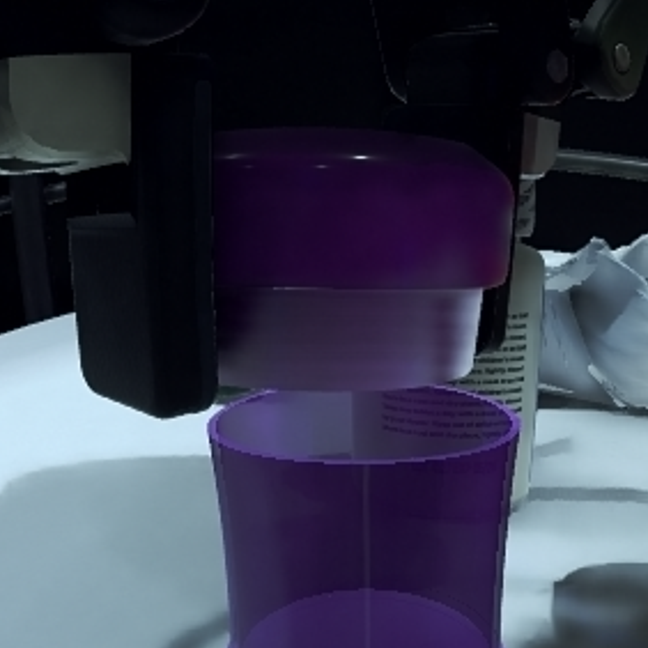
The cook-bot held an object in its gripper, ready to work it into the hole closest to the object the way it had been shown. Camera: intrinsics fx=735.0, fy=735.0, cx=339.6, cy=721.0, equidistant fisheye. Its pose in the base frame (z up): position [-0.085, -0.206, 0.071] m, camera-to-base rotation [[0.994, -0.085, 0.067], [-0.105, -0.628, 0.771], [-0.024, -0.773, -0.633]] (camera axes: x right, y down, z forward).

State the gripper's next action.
Tilt the object's upper end 3.3° to the left, pivoting on its lower end. Move the object 6.0 mm to the right and 4.8 mm further from the camera. Then push it straight in.

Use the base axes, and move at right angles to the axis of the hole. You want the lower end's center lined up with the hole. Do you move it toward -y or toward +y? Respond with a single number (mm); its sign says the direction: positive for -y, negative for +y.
-4.2

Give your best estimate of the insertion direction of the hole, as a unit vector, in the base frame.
[0.00, 0.00, -1.00]

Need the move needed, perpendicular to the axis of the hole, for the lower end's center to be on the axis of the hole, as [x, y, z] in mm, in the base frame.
[6.4, 4.2, 0.0]

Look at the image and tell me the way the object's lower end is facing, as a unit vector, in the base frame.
[-0.05, 0.04, -1.00]

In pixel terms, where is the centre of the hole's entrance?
(363, 414)

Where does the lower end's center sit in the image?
(317, 351)

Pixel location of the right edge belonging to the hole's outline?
(509, 415)

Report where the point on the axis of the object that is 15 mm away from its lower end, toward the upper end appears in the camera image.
(320, 239)

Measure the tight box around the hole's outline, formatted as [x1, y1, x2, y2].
[216, 382, 511, 459]

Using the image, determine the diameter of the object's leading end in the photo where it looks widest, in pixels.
311

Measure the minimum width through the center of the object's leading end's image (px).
67

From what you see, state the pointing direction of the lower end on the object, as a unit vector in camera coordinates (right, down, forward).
[-0.03, 0.75, 0.66]

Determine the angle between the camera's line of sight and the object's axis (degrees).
77.5

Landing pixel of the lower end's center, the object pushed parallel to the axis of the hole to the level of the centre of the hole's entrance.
(319, 424)

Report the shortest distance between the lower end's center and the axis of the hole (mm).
7.7
